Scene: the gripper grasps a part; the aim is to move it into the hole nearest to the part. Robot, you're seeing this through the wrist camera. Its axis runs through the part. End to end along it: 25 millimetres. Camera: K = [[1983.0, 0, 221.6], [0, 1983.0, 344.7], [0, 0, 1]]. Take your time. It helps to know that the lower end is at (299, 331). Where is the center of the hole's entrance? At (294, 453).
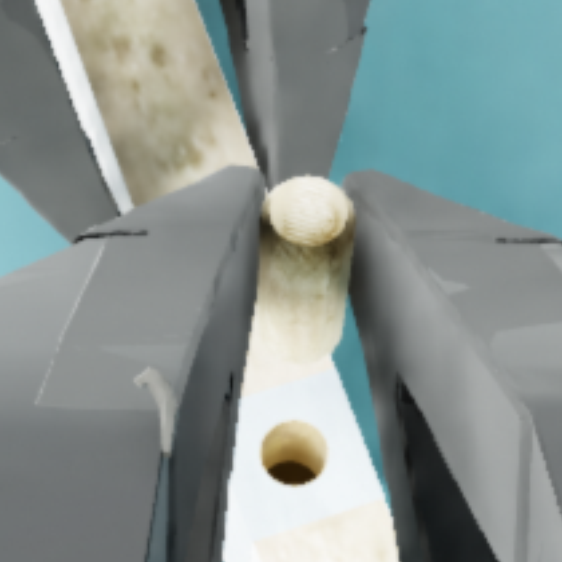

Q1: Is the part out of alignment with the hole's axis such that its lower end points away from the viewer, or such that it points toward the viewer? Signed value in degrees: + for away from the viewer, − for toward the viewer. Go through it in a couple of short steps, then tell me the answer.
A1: If it were straight, the part would be seen about 20° from end-on
It's seen about 24° from end-on
Its upper end leans 24 - 20 = 4° away from the viewer, so its lower end points toward the viewer
Answer: -4
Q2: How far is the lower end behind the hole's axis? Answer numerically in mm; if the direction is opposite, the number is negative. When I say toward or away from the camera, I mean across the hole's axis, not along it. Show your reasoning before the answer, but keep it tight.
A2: Lower end at (299, 331), hole at (294, 453)
Gap along the axis ≈ 48.6 mm
Pushed straight in, it lands at (286, 471)
Its miss has a component of 19.6 px toward the viewer
Scale that way ≈ 8.27 px/mm
Offset = 19.6 / 8.27 = 2.4 mm
Answer: -2.4
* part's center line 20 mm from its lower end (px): (306, 236)
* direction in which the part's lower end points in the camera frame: [0.00, 0.39, 0.92]
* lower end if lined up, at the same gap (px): (308, 308)
